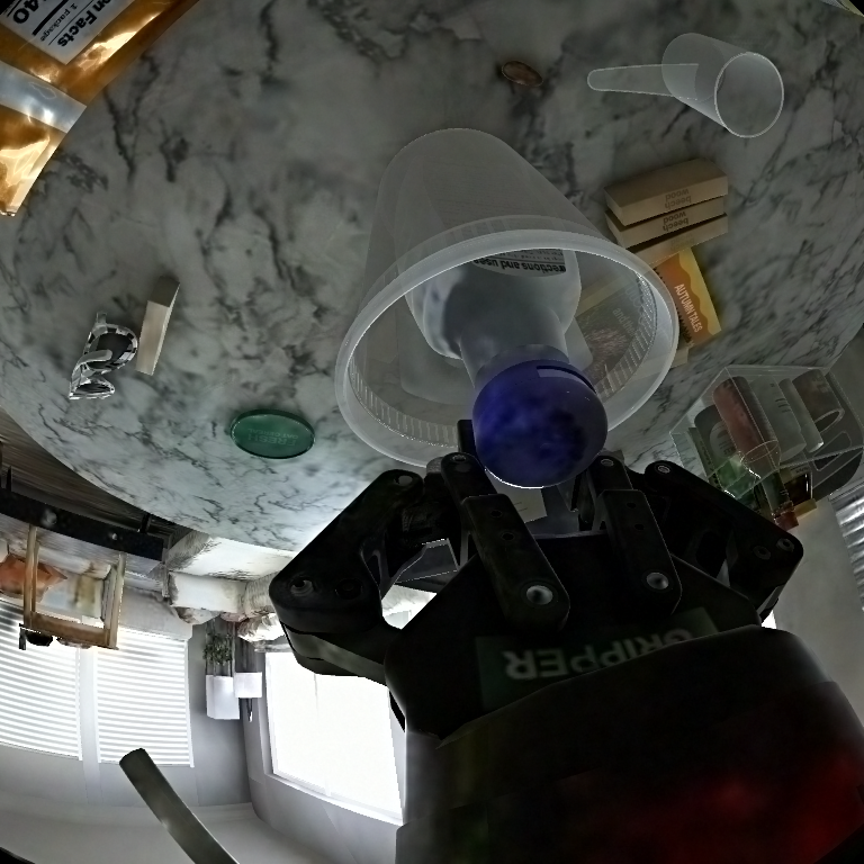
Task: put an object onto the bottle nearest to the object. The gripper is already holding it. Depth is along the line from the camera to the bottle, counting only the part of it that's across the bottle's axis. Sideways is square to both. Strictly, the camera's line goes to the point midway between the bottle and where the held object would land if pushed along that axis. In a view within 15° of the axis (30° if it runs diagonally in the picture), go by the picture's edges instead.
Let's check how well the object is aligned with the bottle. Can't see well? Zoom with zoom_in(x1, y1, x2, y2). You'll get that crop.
zoom_in(400, 260, 620, 480)
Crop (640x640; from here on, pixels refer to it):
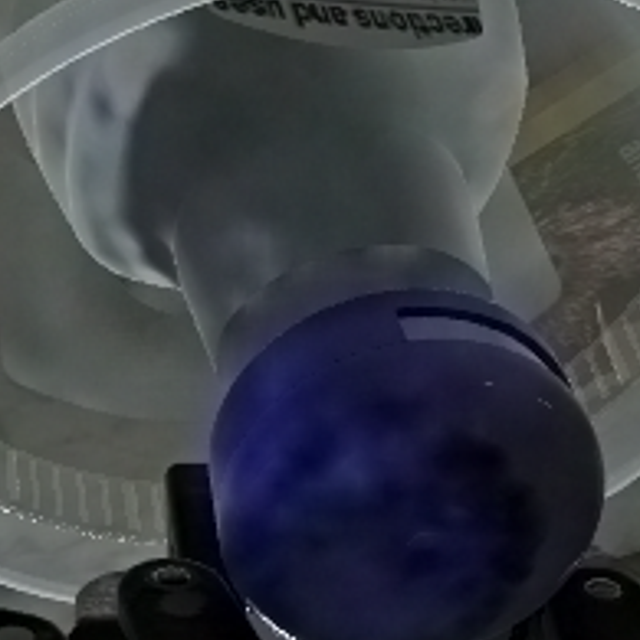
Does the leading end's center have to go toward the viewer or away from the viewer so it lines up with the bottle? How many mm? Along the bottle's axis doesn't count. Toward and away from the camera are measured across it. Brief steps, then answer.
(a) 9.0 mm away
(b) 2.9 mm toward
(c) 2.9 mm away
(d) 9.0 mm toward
Leading end at [393, 447], bottle at [357, 343]
Gap along the axis ≈ 8.0 mm
Pushed straight on, it lands at [376, 387]
Its miss has a component of 47.3 px away from the viewer
Scale that way ≈ 5.28 px/mm
Offset = 47.3 / 5.28 = 9.0 mm
Answer: d
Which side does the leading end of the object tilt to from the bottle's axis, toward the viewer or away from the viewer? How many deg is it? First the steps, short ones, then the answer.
If it were straight, the object would be seen about 59° from end-on
It's seen about 40° from end-on
Its rear end leans 59 - 40 = 19° toward the viewer, so its leading end points away from the viewer
Answer: Away, 19°
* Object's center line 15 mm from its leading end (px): [424, 541]
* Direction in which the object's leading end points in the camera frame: [-0.01, -0.65, 0.76]
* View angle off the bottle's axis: 54°
